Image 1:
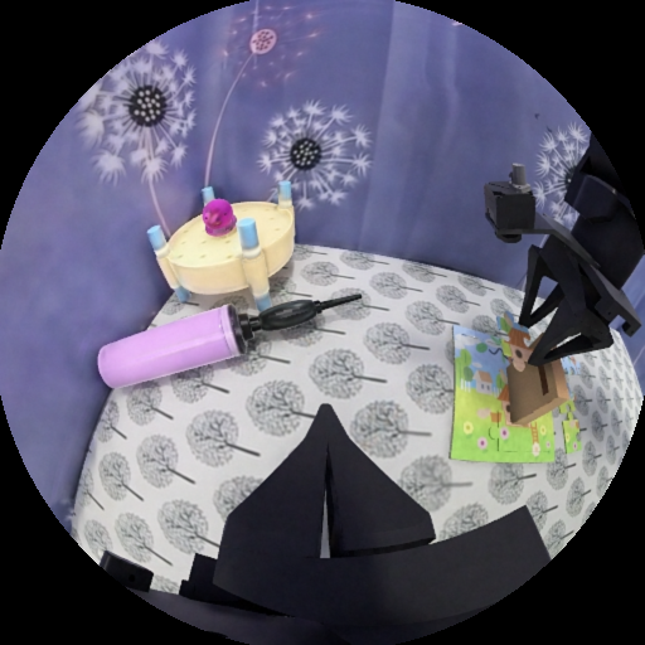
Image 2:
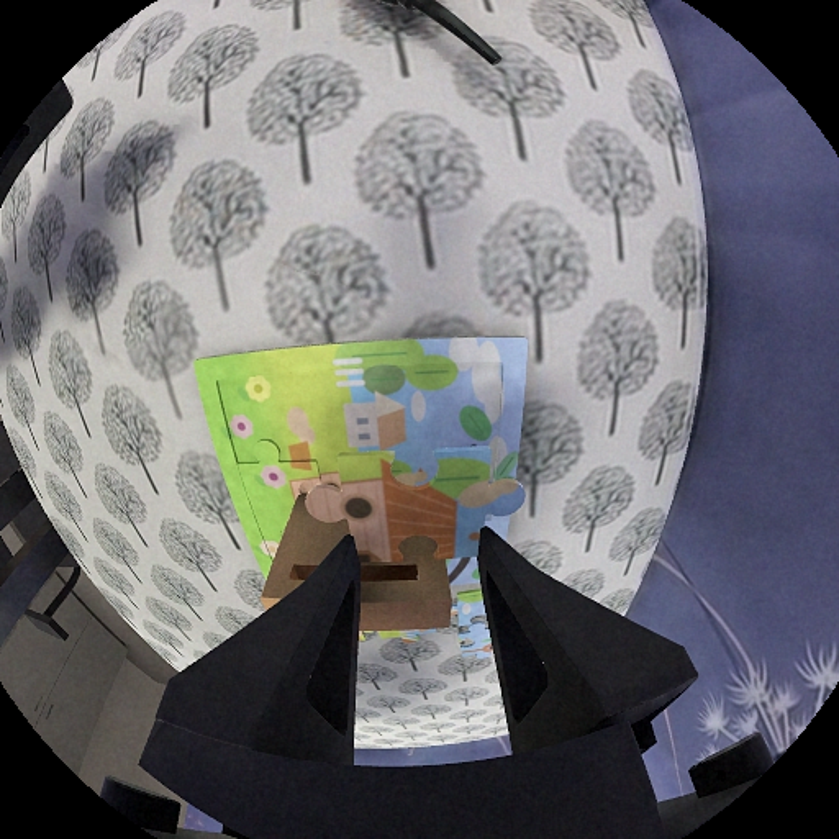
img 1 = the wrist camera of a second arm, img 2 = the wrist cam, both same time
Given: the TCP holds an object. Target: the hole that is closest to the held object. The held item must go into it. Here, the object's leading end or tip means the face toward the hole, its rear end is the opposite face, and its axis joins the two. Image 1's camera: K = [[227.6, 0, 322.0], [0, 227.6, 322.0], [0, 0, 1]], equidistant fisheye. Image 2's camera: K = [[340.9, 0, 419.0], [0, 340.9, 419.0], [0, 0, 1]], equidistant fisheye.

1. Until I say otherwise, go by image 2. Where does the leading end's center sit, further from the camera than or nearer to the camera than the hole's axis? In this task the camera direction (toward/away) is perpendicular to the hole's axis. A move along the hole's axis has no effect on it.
Nearer

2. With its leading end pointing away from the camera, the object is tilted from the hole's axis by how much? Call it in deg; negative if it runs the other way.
1

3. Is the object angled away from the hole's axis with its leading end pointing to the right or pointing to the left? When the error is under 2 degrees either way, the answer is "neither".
neither

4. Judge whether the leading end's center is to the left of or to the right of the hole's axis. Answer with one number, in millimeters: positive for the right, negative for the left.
23.5
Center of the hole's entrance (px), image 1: x=541, y=370
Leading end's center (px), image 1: x=531, y=344
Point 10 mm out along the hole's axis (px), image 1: x=535, y=368
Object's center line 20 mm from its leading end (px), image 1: x=517, y=339
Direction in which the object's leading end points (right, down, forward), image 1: [0.95, 0.26, -0.18]
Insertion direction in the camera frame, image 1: [0.95, 0.25, -0.19]
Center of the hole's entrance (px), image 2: x=352, y=573
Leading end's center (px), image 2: x=418, y=559
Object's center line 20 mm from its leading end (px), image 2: x=417, y=514
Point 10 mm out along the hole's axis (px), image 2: x=348, y=555
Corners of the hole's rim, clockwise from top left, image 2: x=293, y=564, x=417, y=564, x=418, y=579, x=288, y=579
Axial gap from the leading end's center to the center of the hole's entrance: 10.4 mm
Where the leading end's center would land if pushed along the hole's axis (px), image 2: x=418, y=578
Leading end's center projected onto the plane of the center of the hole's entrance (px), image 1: x=538, y=347

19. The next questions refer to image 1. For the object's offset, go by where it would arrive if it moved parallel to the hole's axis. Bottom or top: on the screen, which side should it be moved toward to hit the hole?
bottom

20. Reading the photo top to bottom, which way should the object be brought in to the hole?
Toward the bottom
